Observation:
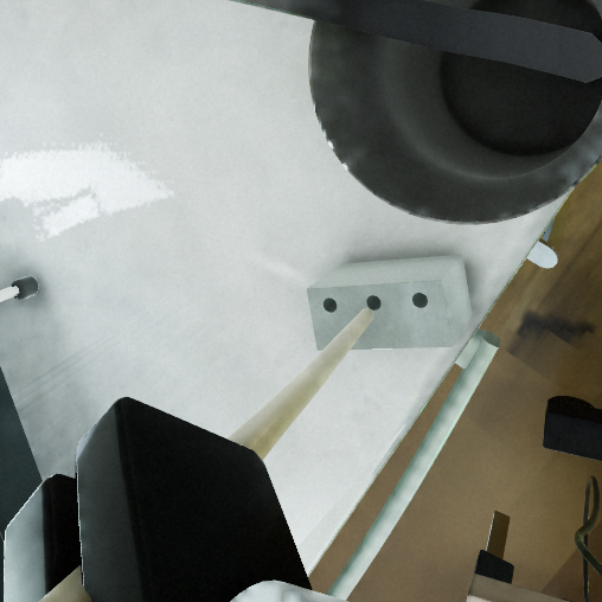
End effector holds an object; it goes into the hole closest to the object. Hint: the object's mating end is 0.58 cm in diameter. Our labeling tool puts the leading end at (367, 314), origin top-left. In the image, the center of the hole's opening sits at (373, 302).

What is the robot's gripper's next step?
Tilt the object's tail end 12 degrees left and 13 degrees down in the image, pivoting on its leading end. Move the object 3.9 mm left and 1.7 mm down in the image. Then guide it straight in.
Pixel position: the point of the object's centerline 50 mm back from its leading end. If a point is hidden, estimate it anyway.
(352, 330)
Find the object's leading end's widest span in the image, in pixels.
14 px
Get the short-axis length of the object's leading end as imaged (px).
13 px
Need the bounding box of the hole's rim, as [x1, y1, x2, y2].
[366, 295, 381, 310]
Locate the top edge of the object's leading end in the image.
(367, 307)
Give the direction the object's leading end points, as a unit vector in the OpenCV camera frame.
[0.17, 0.11, 0.98]
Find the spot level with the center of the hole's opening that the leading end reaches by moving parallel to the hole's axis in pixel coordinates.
(382, 300)
